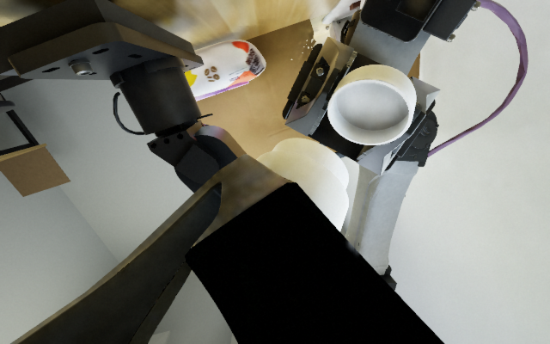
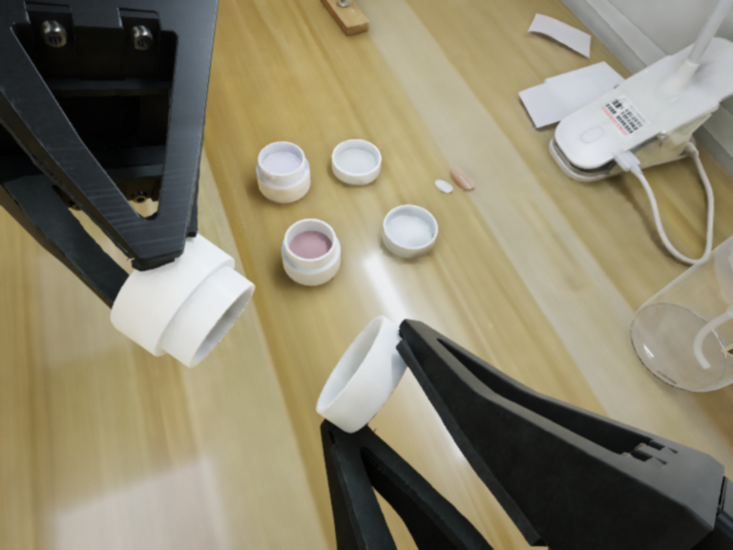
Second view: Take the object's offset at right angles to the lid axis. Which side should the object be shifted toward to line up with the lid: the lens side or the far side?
the lens side
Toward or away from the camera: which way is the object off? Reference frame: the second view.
Away from the camera
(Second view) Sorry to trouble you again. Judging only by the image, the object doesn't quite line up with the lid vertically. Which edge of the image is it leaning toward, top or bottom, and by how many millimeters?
Bottom, 11.8 mm
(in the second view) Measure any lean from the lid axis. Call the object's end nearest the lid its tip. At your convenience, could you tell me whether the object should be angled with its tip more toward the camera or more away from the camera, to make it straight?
Away
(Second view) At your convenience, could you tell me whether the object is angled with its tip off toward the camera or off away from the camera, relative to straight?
Toward
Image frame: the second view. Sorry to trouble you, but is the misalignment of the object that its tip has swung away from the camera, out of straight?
No
